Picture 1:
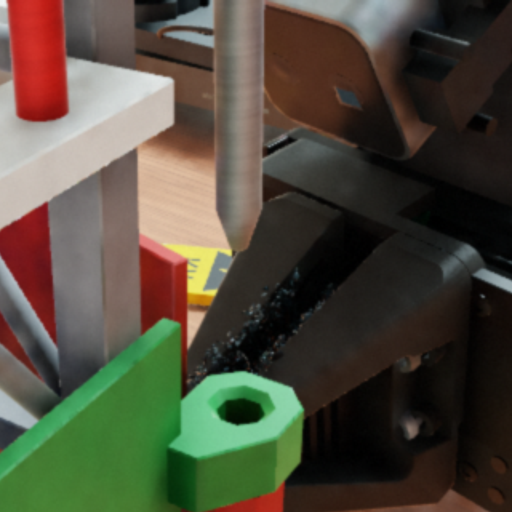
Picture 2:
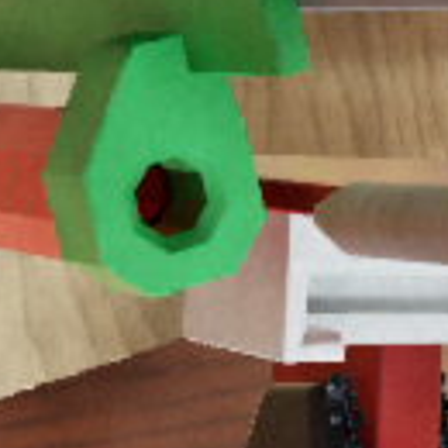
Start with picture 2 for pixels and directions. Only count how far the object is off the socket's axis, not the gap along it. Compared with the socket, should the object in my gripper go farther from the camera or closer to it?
It should go closer to the camera.
